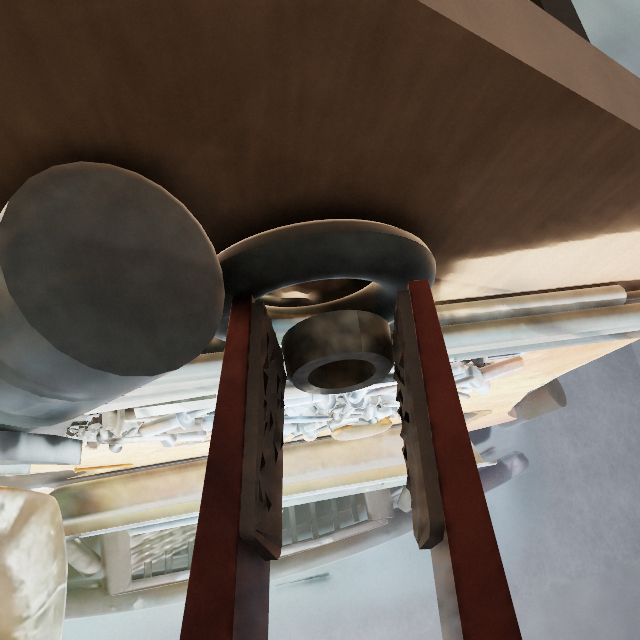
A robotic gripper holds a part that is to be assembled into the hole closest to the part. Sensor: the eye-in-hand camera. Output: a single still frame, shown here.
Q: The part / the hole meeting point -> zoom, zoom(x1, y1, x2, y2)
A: zoom(160, 150, 470, 460)
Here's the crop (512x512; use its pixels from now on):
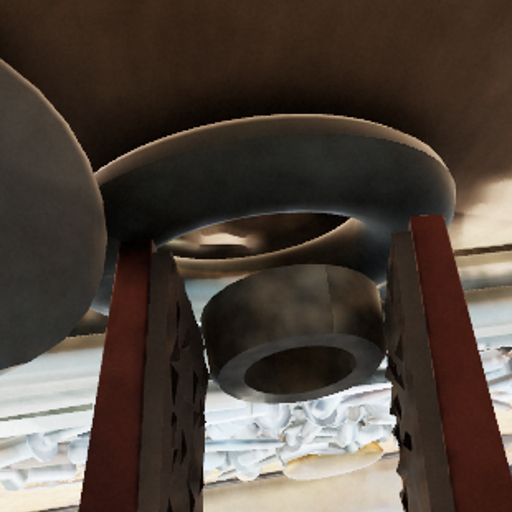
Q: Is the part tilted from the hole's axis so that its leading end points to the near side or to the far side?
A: far side
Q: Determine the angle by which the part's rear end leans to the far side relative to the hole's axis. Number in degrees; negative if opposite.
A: -11
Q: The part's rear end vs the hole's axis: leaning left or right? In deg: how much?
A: 1 degree left
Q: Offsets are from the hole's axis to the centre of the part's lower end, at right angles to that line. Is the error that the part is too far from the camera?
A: Yes
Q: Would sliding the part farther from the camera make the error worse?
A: Yes
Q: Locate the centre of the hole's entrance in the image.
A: (259, 272)
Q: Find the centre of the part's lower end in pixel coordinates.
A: (290, 312)
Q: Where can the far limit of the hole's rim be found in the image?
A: (267, 310)
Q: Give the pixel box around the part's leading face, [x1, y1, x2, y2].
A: [200, 264, 379, 352]
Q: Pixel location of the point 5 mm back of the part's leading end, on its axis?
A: (296, 347)
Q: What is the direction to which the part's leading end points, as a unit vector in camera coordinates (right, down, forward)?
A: [-0.13, -0.86, 0.50]
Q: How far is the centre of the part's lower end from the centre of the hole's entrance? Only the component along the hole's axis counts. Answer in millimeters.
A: 5.1 mm
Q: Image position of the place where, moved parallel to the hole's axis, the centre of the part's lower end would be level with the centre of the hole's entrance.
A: (283, 274)
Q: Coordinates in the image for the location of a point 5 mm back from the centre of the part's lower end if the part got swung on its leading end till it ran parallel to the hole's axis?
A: (297, 349)
